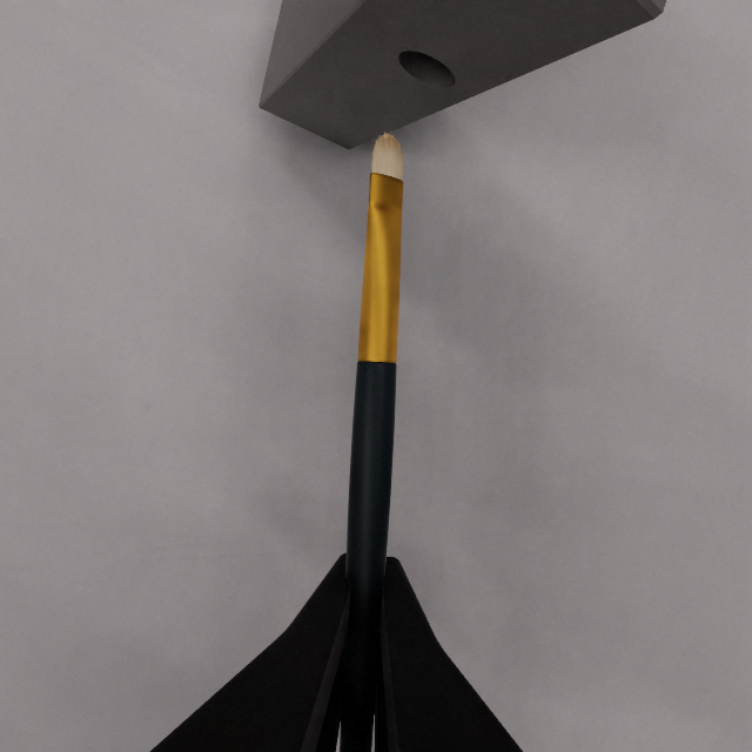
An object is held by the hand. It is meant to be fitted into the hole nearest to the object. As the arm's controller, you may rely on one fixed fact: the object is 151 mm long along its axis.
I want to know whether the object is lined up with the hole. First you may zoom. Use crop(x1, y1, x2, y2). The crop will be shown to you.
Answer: crop(220, 0, 540, 320)
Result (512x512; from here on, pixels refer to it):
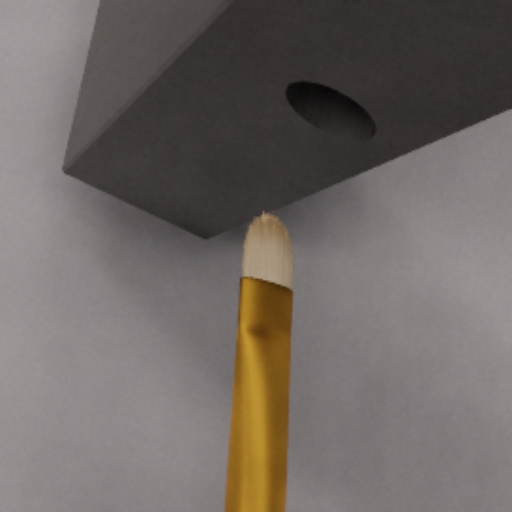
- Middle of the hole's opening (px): [331, 112]
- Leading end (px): [271, 212]
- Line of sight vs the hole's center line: 64 degrees
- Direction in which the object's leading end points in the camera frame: [0.05, -1.00, -0.05]

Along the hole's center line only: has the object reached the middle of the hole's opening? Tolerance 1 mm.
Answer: No
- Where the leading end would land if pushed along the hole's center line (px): [297, 112]

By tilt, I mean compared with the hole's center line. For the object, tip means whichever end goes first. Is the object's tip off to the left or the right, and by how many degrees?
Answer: The left, 12°

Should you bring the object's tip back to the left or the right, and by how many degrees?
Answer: The right, 12°

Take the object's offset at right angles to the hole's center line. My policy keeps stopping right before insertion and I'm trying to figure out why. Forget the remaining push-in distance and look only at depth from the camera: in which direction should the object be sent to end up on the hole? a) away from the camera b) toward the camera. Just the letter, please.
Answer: b

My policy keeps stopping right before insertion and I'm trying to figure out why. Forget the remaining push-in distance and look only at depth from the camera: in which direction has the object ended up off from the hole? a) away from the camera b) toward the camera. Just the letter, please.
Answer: a

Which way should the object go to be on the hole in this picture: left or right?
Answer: right

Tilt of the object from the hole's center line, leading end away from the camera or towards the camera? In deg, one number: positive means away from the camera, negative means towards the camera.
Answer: 5

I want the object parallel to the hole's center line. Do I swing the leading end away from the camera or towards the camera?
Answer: Towards
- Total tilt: 13 degrees
